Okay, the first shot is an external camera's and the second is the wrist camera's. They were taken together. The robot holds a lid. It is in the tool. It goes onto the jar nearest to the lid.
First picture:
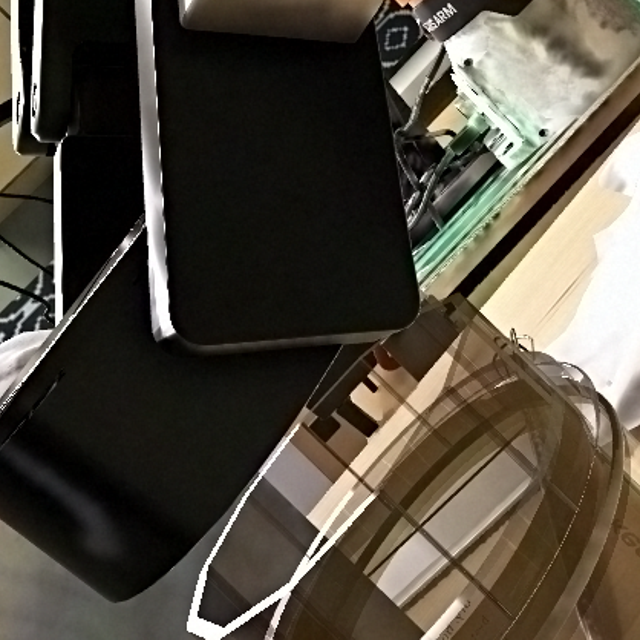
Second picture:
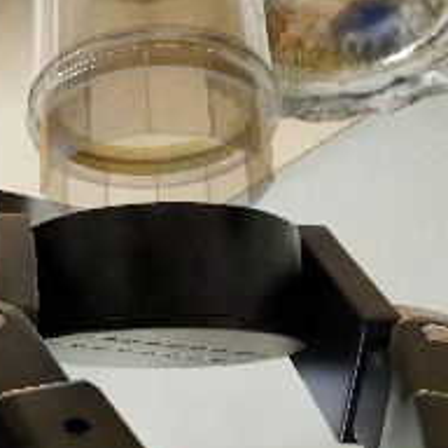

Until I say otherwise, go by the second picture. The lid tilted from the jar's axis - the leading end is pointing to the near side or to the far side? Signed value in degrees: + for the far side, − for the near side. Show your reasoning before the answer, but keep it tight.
If it were straight, the lid would be seen about 67° from end-on
It's seen about 75° from end-on
Its tail end leans 75 - 67 = 8° to the far side, so its leading end points to the near side
Final answer: -8
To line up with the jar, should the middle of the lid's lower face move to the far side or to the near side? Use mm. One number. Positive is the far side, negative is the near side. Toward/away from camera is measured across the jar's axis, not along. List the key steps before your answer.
The second picture: leading end at [155, 242], jar at [154, 186]
The first picture: leading end at [256, 372], jar at [331, 447]
Let g be the gap along the axis, d the offset away from the second picture's camera, and s the offset to the right in the second picture
s ≈ -0.3 mm
In the second picture it looks 10.0 mm out along the axis: 0.9 g + 0.44 d = 10.0
In the first picture it looks -0.1 mm across the axis (down is positive): 0.87 d - 0.49 s = -0.1
Solving: g = 11.2 mm, d = -0.3 mm
Final answer: 0.3
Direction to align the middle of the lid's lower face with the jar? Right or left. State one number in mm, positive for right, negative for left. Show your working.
Leading end at [155, 242], jar at [154, 186]
Gap along the axis ≈ 11.3 mm
Pushed straight on, it lands at [152, 186]
Its miss has a component of 1.8 px left
Scale that way ≈ 5.39 px/mm
Offset = 1.8 / 5.39 = 0.3 mm
Final answer: 0.3
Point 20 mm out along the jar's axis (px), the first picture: [198, 316]
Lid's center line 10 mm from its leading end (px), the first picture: [183, 316]
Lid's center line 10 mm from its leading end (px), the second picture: [158, 296]
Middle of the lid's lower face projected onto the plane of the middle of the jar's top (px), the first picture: [331, 445]
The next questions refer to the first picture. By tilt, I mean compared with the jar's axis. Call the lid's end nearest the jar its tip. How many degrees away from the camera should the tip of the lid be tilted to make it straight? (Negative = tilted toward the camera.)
-4°
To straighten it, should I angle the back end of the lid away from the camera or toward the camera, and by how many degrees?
Away from the camera, 4 degrees
